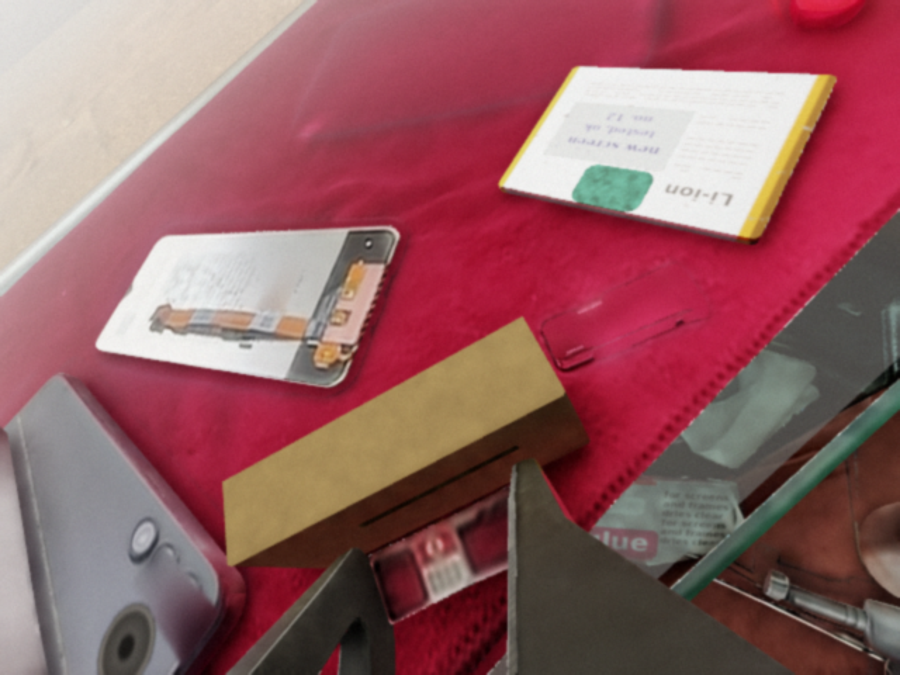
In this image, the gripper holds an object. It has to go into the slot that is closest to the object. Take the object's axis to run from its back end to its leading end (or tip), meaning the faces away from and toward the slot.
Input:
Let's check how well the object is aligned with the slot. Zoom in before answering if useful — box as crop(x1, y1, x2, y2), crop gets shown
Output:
crop(320, 385, 610, 675)
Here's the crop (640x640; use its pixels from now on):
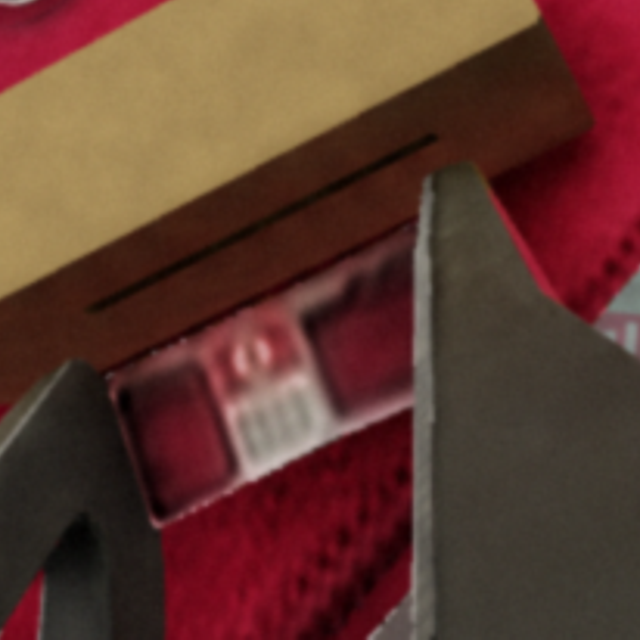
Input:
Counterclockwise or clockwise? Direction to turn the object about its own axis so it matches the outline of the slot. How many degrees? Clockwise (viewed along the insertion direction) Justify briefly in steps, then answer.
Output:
Across its leading end, its midline runs from (101, 372) to (460, 198)
Matched to the slot, that would run from (113, 368) to (458, 197)
So it's rolled about 9° clockwise
Final answer: Counterclockwise, 9°
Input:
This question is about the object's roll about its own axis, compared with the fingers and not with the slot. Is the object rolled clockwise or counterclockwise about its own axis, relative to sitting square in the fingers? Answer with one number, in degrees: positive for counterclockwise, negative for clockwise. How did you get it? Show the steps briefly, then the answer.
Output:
Across its leading end, its midline runs from (101, 372) to (460, 198)
Square in the fingers, that would run from (115, 368) to (457, 197)
So it's rolled about 10° clockwise
Final answer: -10
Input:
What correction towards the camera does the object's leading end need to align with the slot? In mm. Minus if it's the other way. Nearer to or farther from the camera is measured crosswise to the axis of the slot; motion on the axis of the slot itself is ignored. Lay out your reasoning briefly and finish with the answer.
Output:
Leading end at (280, 285), slot at (256, 226)
Gap along the axis ≈ 6.6 mm
Pushed straight in, it lands at (260, 225)
Its miss has a component of 0.5 px away from the camera
Scale that way ≈ 2.84 px/mm
Offset = 0.5 / 2.84 = 0.2 mm
Final answer: 0.2
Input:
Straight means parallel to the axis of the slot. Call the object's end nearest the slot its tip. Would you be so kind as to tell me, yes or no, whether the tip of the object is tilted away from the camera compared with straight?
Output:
No
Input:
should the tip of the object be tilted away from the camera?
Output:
yes
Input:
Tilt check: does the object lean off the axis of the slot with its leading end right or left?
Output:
Left
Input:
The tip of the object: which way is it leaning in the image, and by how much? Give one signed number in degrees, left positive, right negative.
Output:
4°
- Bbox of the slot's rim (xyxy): [79, 132, 440, 313]
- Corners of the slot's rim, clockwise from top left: (79, 311), (432, 132), (440, 139), (95, 313)
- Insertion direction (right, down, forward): [-0.33, -0.76, 0.55]
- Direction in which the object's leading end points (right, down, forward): [-0.40, -0.83, 0.39]
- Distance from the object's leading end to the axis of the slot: 0.5 mm
